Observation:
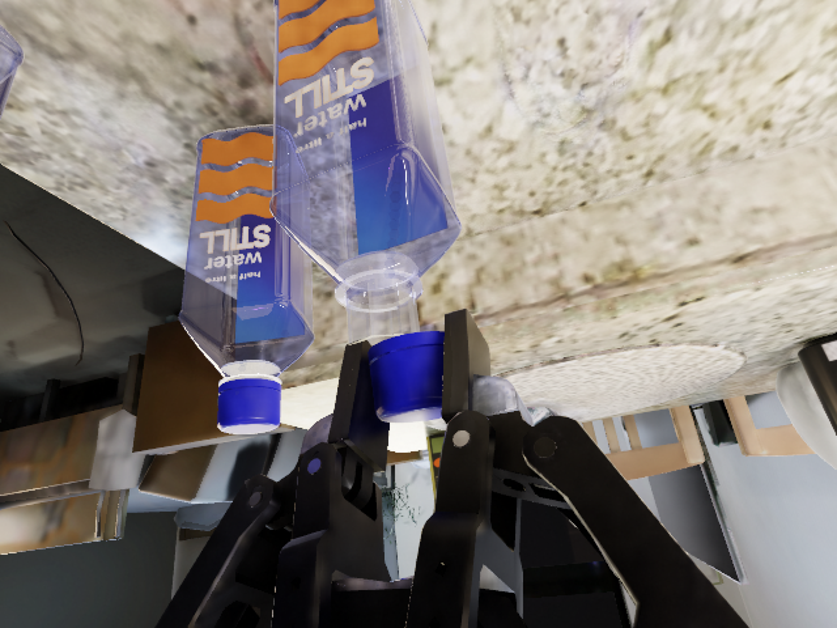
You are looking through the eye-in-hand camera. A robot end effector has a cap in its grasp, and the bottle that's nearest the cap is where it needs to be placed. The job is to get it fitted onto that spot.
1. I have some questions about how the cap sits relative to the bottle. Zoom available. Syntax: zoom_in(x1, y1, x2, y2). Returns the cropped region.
zoom_in(290, 210, 530, 450)
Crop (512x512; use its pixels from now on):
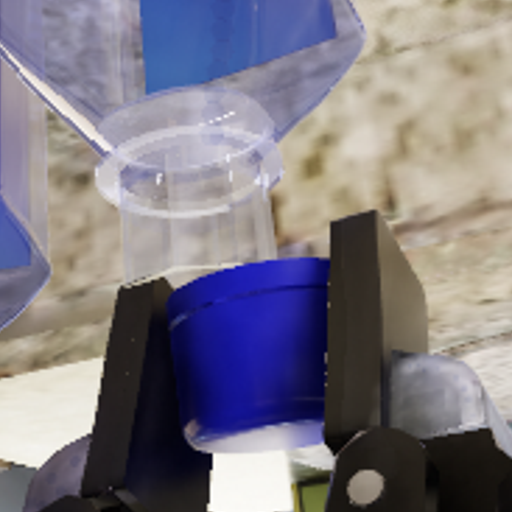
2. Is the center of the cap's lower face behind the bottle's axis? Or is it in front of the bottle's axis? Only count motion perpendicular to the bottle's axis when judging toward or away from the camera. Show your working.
Leading end at (267, 293), bottle at (201, 293)
Gap along the axis ≈ 3.4 mm
Pushed straight on, it lands at (265, 272)
Its miss has a component of 13.7 px toward the viewer
Scale that way ≈ 2.21 px/mm
Offset = 13.7 / 2.21 = 6.2 mm
So: in front
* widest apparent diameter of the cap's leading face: 203 px
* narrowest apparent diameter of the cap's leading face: 59 px
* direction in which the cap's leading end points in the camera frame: [-0.14, -0.92, 0.35]
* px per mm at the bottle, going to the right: 6.2
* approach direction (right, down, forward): [-0.12, -0.91, 0.40]
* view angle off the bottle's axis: 70°
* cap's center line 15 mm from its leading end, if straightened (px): (279, 387)
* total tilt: 3°
